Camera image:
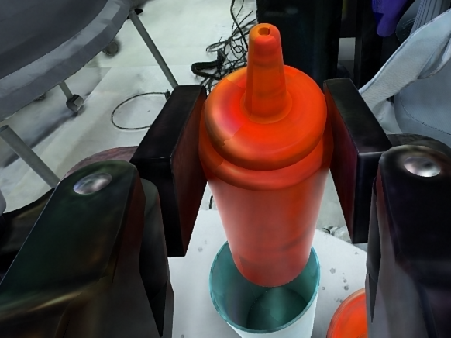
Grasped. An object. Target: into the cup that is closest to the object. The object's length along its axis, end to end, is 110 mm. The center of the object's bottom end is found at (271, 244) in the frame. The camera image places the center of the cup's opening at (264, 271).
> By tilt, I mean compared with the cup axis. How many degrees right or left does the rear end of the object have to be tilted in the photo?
3° left.
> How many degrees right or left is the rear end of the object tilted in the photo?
3° right.
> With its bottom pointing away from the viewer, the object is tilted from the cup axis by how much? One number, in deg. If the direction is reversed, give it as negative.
14
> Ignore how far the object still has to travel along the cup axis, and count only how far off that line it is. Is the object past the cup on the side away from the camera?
Yes
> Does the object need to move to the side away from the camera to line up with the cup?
No
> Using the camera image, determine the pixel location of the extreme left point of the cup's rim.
(212, 288)
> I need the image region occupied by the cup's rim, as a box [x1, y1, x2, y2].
[212, 224, 317, 330]
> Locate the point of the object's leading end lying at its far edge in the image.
(262, 207)
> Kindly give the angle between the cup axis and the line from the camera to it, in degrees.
25
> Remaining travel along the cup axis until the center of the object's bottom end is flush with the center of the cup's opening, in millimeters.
9.9 mm
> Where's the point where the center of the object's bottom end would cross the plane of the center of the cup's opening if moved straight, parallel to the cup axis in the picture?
(273, 255)
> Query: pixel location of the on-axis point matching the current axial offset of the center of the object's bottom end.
(261, 261)
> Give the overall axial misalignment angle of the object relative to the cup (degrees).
15
